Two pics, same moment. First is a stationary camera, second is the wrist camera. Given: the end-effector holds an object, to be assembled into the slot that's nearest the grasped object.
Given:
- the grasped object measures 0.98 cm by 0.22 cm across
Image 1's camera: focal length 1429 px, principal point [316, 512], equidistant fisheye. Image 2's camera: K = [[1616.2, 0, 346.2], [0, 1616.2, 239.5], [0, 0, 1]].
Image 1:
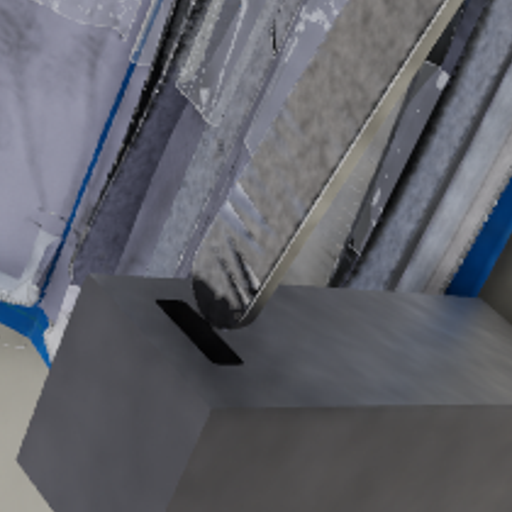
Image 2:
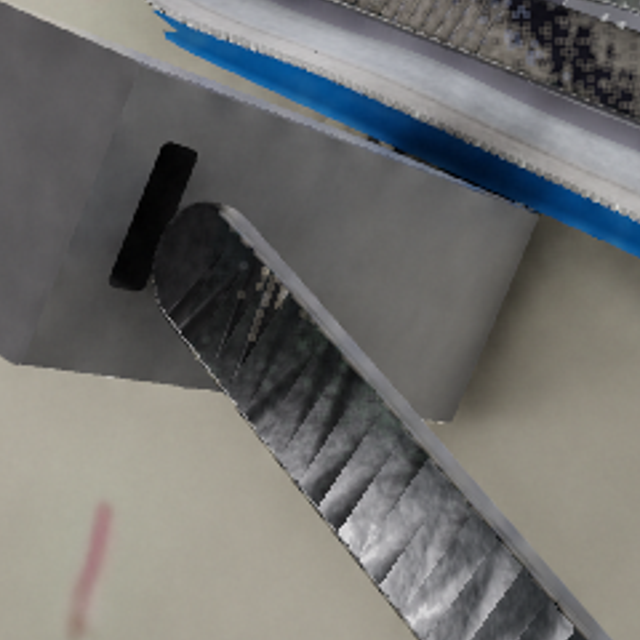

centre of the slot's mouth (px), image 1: [199, 331]
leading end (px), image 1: [207, 313]
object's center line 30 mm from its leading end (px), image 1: [344, 92]
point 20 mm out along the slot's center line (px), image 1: [275, 159]
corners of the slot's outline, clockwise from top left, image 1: [152, 299], [185, 300], [247, 365], [213, 364]
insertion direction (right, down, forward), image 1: [-0.40, 0.78, 0.48]
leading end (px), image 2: [172, 229]
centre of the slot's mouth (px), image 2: [153, 217]
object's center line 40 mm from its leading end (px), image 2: [477, 596]
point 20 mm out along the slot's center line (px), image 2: [344, 316]
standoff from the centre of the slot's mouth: 2.2 mm
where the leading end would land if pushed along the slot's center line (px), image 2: [153, 219]
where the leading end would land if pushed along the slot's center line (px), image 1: [199, 332]
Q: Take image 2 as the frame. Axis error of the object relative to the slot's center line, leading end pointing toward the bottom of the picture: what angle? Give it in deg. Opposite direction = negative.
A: -16
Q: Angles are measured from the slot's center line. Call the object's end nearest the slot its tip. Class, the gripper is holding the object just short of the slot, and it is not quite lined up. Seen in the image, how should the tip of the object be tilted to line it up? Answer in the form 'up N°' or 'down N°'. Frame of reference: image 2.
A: down 16°
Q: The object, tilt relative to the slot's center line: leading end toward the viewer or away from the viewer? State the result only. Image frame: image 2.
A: away
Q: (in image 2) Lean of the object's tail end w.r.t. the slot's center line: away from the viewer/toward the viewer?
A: toward
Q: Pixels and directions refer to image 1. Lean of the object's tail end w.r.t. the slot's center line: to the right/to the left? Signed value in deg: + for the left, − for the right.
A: -6
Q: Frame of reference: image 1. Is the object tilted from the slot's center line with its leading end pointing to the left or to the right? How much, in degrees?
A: left, 6°
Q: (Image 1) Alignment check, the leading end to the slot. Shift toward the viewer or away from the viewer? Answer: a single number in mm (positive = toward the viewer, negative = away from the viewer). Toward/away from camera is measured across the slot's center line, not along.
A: -0.1
